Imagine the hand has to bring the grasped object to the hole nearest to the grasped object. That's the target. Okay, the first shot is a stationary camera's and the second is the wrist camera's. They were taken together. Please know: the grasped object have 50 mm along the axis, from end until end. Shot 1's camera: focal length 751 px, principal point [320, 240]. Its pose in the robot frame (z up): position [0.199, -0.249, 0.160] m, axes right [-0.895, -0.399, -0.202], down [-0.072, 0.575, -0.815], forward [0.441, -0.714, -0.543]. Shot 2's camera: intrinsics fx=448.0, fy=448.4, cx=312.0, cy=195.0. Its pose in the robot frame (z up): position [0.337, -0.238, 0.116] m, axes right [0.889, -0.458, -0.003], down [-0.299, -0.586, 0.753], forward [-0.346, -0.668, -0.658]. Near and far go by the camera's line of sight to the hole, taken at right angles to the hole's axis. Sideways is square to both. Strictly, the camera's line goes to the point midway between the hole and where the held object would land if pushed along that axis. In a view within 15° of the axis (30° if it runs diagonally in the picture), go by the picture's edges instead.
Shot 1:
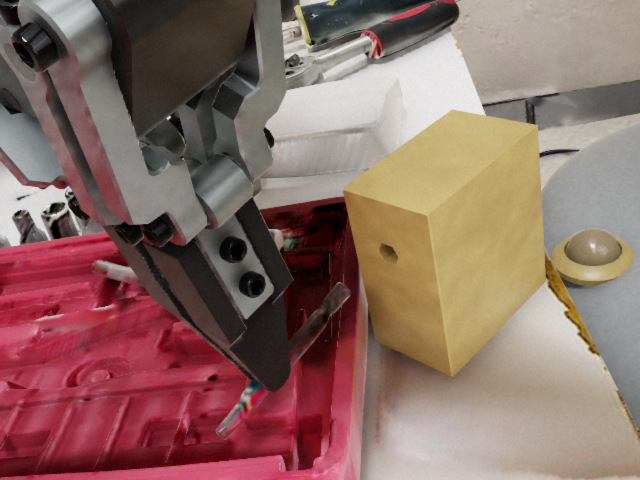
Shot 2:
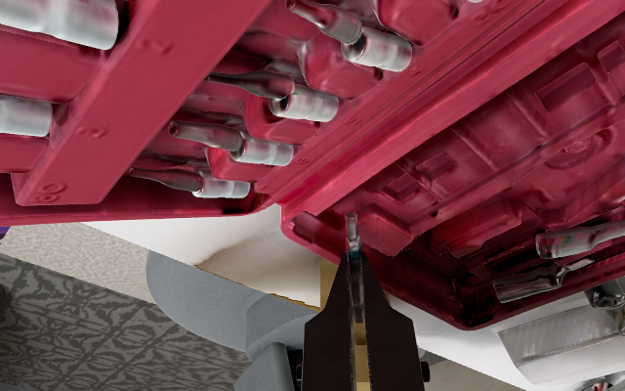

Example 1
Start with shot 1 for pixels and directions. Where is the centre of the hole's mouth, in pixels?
[388, 253]

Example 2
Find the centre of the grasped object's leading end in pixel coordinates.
[345, 287]

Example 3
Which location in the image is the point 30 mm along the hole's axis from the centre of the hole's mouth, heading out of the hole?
[314, 314]

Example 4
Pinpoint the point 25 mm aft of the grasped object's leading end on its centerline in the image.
[284, 357]

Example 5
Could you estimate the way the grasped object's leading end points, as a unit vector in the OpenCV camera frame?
[0.63, -0.69, 0.36]

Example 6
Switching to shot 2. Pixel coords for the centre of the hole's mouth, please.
[360, 338]

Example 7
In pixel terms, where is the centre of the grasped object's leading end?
[359, 319]

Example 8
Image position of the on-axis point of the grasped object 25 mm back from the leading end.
[356, 271]

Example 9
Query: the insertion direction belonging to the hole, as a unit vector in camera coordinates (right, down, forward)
[0.12, 0.65, 0.75]

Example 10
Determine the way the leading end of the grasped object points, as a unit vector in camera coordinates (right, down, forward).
[0.10, 0.82, 0.57]

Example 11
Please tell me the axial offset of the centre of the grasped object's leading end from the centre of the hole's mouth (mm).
18

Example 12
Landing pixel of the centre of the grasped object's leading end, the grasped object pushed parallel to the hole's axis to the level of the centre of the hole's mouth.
[361, 339]

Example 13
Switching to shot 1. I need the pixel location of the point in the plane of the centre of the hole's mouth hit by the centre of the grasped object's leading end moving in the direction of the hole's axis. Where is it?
[388, 252]

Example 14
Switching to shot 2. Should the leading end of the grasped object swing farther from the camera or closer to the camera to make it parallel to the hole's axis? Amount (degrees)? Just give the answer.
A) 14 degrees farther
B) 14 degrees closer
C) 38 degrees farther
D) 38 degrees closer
A

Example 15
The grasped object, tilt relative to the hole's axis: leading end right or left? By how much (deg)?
1 degree left

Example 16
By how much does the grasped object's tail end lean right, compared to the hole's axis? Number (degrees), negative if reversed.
+1
